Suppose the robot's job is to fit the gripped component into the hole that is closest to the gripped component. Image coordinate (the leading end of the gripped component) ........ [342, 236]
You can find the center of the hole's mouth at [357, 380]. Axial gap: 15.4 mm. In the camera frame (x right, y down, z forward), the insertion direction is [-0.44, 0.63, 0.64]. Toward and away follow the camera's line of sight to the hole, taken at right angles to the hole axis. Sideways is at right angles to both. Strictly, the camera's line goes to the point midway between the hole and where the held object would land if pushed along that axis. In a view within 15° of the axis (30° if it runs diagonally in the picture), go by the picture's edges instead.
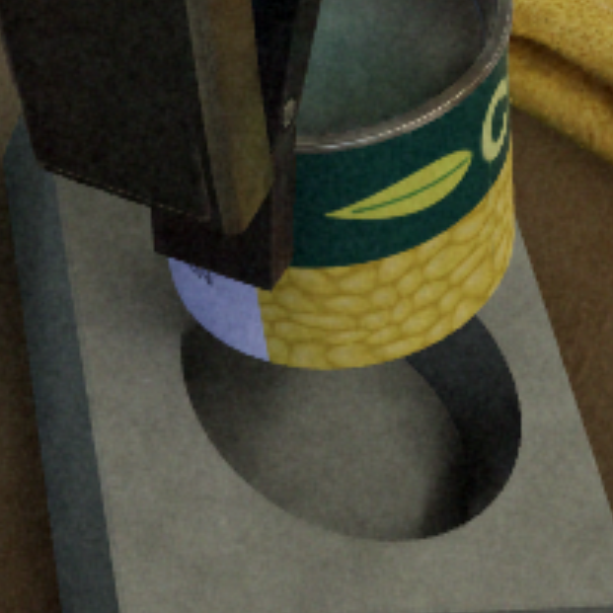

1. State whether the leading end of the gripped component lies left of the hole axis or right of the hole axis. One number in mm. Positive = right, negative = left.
-16.6

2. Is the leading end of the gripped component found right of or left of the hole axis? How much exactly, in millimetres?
left, 16.6 mm

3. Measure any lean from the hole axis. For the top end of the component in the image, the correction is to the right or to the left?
right

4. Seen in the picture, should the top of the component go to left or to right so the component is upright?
right

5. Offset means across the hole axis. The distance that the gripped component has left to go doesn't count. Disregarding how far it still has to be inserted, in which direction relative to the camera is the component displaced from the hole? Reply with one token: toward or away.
away

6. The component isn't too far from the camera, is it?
Yes, it is.
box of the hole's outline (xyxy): [182, 236, 521, 541]
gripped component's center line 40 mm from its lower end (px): [322, 78]
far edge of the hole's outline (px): [423, 270]
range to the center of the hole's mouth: 35.2 cm
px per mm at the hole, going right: 5.4
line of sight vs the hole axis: 41°
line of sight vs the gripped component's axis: 43°
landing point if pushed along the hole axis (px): [313, 285]
